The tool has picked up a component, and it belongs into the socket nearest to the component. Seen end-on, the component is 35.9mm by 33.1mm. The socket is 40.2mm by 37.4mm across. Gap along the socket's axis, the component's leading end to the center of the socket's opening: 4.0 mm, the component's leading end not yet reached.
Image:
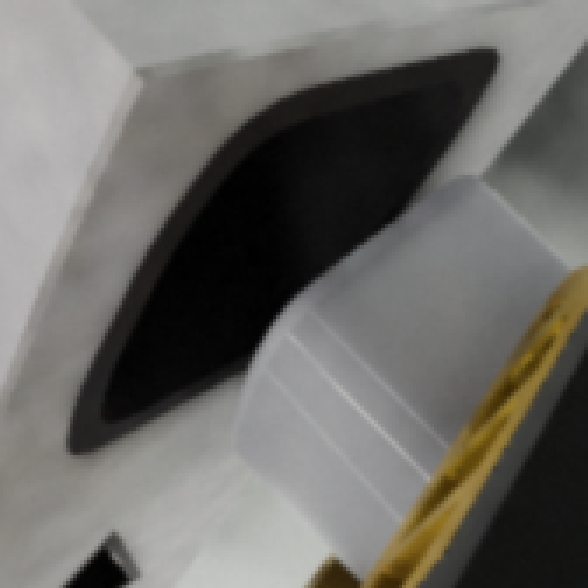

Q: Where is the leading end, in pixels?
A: (340, 309)
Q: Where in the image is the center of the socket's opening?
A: (282, 253)
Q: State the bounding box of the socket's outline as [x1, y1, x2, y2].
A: [101, 82, 462, 422]
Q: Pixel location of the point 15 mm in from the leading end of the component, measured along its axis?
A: (436, 407)
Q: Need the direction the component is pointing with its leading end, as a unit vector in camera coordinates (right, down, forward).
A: [-0.70, -0.71, 0.08]
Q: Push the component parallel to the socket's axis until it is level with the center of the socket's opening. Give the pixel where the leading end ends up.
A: (316, 283)
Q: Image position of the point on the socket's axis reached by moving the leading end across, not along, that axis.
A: (309, 282)
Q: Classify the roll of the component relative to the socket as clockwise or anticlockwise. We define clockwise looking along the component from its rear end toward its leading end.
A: anticlockwise
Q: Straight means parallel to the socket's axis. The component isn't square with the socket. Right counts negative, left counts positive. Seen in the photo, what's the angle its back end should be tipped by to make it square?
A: 2°
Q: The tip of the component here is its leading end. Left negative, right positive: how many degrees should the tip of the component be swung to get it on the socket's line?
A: 2°
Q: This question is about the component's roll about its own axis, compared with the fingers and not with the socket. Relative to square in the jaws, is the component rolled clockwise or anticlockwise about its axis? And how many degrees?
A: anticlockwise, 15°
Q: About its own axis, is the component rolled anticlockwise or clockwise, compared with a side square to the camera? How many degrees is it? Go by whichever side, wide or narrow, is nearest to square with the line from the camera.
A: clockwise, 29°
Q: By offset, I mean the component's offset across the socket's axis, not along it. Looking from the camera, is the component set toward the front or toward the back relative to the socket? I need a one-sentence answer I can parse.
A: It is set toward the back.
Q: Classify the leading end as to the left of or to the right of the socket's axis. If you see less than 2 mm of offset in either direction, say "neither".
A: neither
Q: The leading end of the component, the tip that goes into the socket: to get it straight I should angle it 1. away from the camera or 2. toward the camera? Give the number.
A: 1
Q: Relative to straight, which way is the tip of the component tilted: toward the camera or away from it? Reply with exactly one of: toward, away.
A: toward
